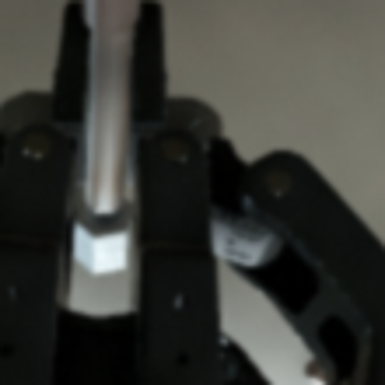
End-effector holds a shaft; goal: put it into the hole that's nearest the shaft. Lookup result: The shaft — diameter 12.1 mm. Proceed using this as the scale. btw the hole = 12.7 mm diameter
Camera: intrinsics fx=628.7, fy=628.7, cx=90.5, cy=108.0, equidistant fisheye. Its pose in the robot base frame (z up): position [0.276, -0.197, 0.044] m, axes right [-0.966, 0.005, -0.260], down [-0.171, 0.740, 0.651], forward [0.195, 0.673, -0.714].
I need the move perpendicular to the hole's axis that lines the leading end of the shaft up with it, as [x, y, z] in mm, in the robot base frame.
[1.1, 0.0, -3.5]

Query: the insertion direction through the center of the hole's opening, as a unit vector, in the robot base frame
[0.00, 1.00, 0.00]

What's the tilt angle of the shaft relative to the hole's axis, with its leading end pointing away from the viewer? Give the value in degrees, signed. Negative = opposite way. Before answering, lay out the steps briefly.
Leading end at [104, 198]
50 mm back along its center line: [108, 93]
If it were straight, that would be at [106, 74]
The difference has a component of 17.7 px toward the viewer
At about 2.53 px/mm, that's 17.7 / 2.53 = 7.0 mm
Its rear end leans asin(7.0 / 50) = 8° that way, so its leading end points away from the viewer
Final answer: 8

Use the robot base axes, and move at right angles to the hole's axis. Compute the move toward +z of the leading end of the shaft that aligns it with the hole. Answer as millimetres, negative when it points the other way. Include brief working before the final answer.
Move to the right ≈ -0.3 mm, along [-0.97, 0.00, -0.23]
Move away from the viewer ≈ 3.7 mm, along [0.23, 0.00, -0.97]
z: -0.3 × -0.23 + 3.7 × -0.97 = -3.5 mm
Final answer: -3.5

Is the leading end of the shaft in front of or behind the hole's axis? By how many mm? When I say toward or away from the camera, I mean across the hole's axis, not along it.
3.7 mm in front

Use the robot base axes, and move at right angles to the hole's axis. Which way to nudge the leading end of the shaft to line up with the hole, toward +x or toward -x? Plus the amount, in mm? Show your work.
Move to the right ≈ -0.3 mm, along [-0.97, 0.00, -0.23]
Move away from the viewer ≈ 3.7 mm, along [0.23, 0.00, -0.97]
x: -0.3 × -0.97 + 3.7 × 0.23 = 1.1 mm
Final answer: 1.1 mm +x

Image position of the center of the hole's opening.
[103, 211]

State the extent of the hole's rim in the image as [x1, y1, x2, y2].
[84, 197, 122, 227]

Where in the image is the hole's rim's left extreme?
[84, 211]

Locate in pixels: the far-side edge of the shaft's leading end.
[105, 182]

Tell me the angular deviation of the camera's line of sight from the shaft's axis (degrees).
31

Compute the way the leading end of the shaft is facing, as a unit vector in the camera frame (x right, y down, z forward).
[0.00, 0.64, 0.77]

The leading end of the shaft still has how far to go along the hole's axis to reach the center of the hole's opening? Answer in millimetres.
11.5 mm

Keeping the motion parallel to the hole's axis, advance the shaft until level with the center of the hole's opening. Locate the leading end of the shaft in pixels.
[104, 220]

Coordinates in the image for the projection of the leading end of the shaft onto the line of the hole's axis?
[104, 189]
